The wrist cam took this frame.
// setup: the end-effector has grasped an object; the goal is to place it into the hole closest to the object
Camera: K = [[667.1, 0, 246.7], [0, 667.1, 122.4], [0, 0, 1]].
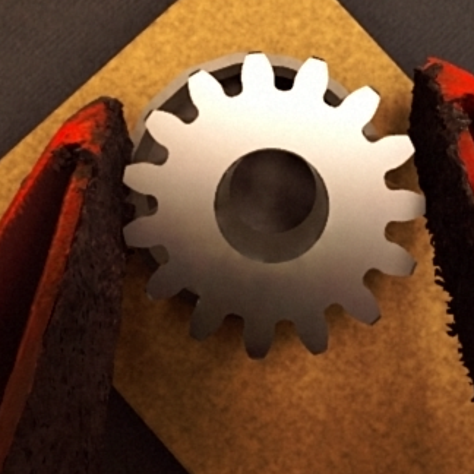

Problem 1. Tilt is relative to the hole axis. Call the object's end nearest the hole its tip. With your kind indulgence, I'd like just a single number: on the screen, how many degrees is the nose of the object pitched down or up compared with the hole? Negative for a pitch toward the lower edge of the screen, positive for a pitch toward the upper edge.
+2°

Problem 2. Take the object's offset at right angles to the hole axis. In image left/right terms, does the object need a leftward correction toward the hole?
Yes

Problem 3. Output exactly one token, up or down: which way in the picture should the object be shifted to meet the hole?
up

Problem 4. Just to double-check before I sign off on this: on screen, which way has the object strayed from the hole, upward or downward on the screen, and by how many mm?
Downward, 0.8 mm
